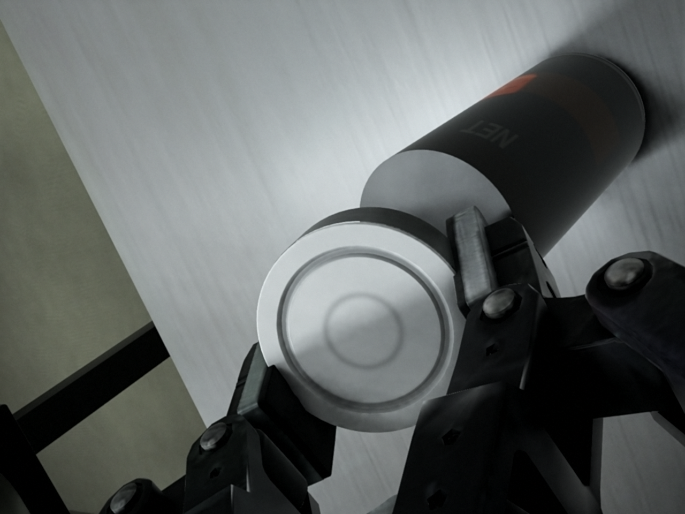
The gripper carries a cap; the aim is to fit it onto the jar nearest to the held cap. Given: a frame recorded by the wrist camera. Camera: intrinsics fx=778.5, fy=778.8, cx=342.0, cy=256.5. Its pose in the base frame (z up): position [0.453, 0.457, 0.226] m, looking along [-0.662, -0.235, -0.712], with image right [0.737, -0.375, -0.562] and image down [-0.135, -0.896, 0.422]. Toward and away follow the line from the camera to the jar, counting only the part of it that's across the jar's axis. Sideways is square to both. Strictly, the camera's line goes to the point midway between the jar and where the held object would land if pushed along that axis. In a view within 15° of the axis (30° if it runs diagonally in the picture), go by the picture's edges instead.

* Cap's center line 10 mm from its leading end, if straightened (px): (347, 333)

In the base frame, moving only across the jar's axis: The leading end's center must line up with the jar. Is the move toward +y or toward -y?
+y
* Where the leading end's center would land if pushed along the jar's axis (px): (440, 250)

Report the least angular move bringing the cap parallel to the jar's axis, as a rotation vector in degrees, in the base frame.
[3, -25, 0]
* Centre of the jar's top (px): (435, 237)

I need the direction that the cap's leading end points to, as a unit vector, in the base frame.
[-0.42, -0.06, -0.90]

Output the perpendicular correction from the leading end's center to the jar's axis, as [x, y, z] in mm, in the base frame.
[-0.1, 3.2, 0.0]

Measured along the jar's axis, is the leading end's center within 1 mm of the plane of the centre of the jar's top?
No
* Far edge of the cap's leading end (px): (309, 372)
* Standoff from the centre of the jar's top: 27.1 mm

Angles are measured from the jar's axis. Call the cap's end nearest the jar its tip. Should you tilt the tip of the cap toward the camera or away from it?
toward
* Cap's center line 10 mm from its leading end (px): (365, 326)
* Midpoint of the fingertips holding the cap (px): (392, 287)
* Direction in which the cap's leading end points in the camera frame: [0.22, -0.27, 0.94]
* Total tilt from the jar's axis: 25°
